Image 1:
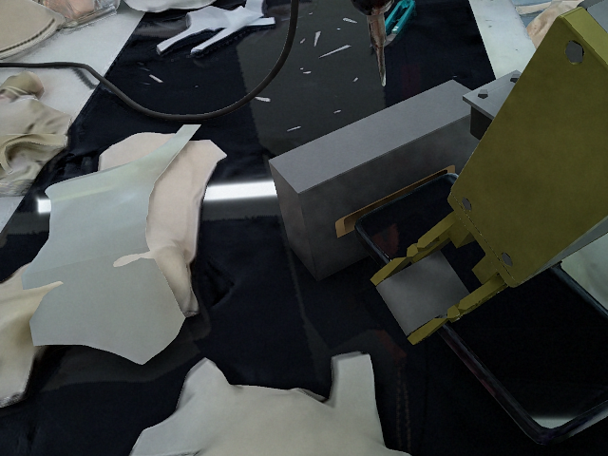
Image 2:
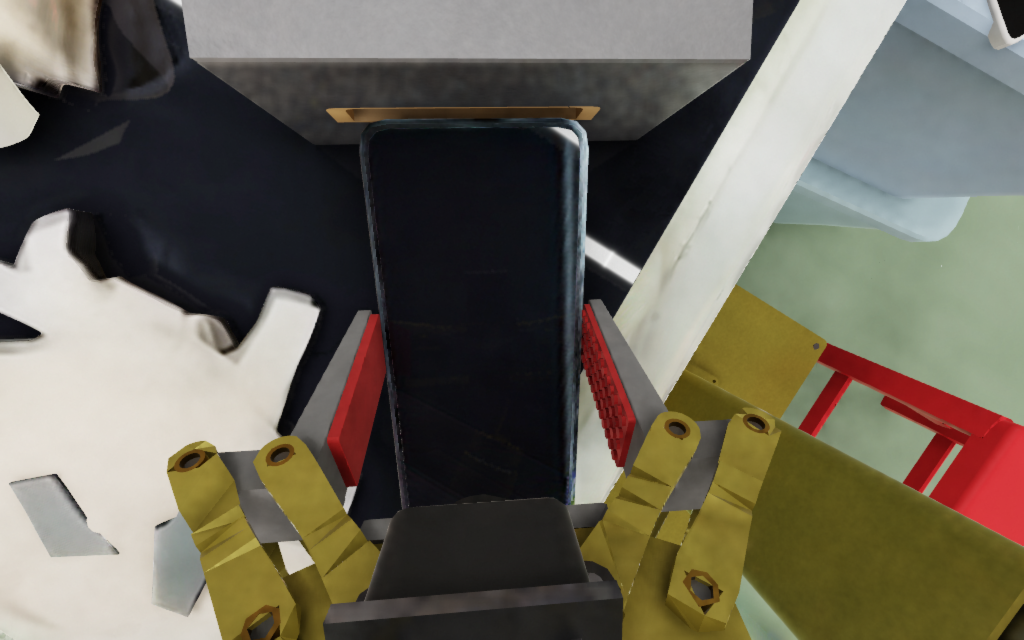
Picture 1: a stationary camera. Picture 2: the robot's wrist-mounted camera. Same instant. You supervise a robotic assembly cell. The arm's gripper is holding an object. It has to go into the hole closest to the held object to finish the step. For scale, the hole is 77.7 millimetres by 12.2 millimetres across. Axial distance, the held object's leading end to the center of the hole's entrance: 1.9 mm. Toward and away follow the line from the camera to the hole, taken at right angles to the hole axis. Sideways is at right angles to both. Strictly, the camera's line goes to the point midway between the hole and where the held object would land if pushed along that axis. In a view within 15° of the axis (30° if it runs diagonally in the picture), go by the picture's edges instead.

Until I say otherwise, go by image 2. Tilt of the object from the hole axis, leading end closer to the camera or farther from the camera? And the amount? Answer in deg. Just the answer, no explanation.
5.1° closer
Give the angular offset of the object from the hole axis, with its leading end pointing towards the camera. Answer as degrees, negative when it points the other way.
5.1
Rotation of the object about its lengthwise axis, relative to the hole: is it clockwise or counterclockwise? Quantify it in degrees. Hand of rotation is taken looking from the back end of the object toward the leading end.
2.3° counterclockwise
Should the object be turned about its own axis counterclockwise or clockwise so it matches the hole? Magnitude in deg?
2.3° clockwise
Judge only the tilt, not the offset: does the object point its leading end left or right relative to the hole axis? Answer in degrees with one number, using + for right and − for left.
0.3
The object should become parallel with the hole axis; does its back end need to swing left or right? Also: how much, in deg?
0.3° right
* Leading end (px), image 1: (401, 200)
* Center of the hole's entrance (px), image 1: (397, 200)
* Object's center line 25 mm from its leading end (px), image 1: (425, 224)
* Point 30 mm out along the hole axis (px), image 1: (426, 225)
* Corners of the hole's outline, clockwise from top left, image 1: (343, 218), (447, 168), (447, 182), (345, 233)
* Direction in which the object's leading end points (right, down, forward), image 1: [-0.47, -0.61, 0.64]
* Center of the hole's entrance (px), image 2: (467, 114)
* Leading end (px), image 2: (474, 120)
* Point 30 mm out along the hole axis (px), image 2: (472, 205)
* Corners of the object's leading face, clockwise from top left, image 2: (366, 118), (577, 114), (571, 122), (375, 125)
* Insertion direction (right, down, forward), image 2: [-0.04, -0.99, -0.16]
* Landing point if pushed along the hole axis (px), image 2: (473, 114)
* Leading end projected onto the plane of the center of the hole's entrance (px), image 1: (400, 198)
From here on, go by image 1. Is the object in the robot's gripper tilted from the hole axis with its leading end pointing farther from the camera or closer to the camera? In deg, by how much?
4.3° closer
